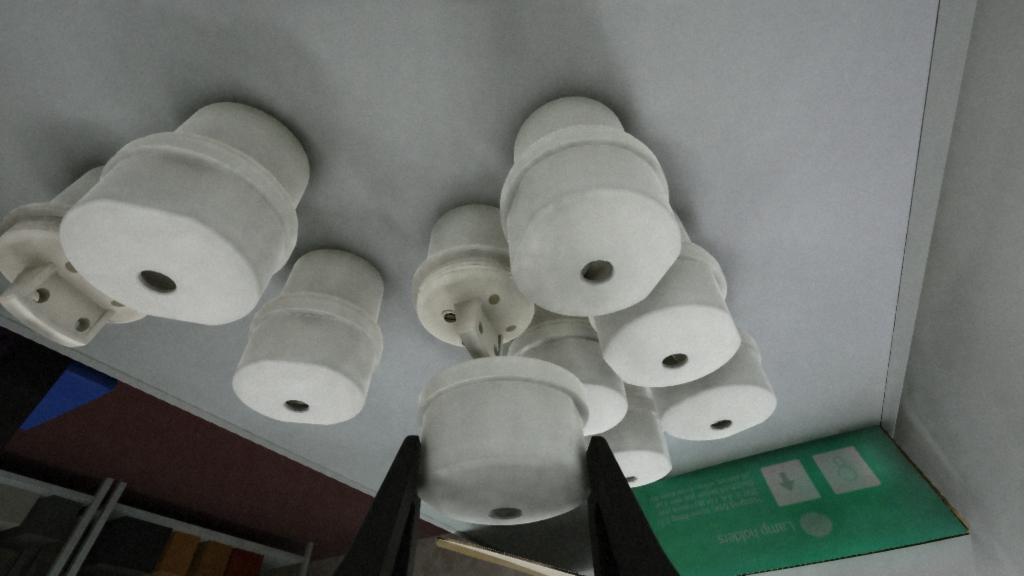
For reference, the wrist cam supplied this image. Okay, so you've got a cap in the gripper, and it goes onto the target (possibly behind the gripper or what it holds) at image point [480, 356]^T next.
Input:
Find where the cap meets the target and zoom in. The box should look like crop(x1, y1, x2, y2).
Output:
crop(380, 296, 660, 576)
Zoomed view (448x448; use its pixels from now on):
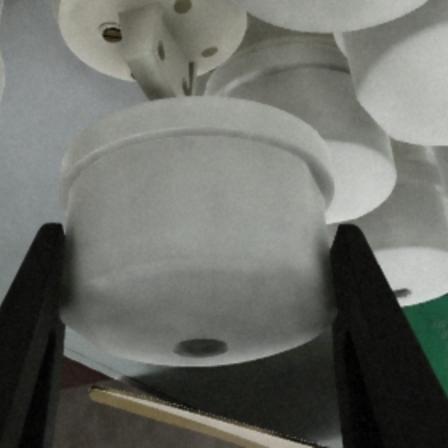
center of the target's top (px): (160, 96)
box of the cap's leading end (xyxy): [62, 94, 330, 231]
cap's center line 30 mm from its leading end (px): (200, 340)
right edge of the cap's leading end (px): (329, 170)
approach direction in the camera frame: [-0.03, -0.71, 0.70]
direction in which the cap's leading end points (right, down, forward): [-0.03, -0.72, 0.69]
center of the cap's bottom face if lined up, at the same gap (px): (158, 175)
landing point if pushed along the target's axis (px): (195, 93)

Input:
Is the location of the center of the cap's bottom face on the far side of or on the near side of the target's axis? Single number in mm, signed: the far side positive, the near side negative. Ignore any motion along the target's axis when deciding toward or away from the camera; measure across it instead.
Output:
-1.1

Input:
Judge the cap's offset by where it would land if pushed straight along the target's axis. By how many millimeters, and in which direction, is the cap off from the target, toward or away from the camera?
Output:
1.1 mm toward the camera

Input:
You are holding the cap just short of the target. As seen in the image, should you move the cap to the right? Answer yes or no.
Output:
No

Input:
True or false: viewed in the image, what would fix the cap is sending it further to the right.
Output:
False

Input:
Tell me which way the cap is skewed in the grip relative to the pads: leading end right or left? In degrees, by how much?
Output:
left, 1.3°

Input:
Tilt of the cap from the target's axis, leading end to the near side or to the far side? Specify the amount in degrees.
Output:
near side, 0.6°
